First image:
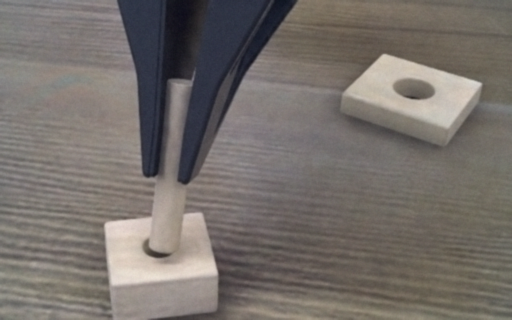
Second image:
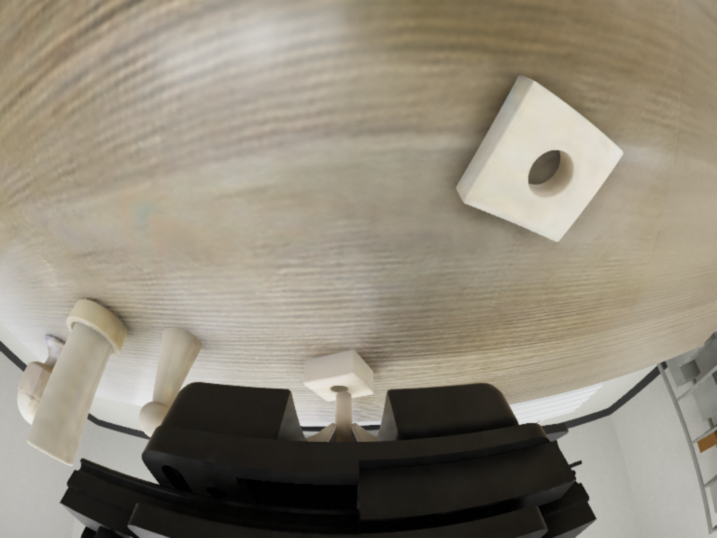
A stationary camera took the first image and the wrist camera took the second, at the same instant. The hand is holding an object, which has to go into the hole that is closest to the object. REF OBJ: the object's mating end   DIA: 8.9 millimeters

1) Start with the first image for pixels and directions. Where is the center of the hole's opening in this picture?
[159, 245]
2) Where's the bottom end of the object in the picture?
[163, 248]
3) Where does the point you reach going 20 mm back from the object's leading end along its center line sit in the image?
[171, 182]
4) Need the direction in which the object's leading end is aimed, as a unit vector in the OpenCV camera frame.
[-0.13, 0.96, 0.25]
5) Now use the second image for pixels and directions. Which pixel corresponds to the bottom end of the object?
[343, 396]
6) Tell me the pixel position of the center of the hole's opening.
[339, 389]
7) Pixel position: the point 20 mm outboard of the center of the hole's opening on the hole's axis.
[338, 423]
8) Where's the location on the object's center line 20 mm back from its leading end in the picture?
[343, 423]
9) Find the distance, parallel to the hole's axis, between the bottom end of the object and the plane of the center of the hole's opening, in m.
0.002 m
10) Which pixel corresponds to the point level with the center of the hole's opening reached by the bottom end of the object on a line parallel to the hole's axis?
[343, 392]
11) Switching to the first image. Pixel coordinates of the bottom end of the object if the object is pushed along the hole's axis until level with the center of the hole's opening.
[164, 254]
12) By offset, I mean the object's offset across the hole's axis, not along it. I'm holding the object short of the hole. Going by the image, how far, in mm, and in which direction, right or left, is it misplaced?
1 mm, right
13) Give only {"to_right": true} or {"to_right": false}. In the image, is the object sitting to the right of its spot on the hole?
{"to_right": true}
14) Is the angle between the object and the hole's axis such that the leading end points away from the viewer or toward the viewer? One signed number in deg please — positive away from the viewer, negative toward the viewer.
-20
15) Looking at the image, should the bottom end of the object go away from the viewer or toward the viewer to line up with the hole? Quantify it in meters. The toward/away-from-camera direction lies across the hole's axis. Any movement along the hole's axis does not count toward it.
0.004 m away
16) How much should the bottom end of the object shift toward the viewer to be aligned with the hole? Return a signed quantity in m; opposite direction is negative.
-0.004
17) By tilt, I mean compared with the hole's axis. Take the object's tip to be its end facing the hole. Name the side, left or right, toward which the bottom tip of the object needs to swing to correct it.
right
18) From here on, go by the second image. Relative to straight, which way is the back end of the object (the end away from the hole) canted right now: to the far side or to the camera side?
Camera side
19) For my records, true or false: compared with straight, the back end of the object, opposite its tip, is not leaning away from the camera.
True
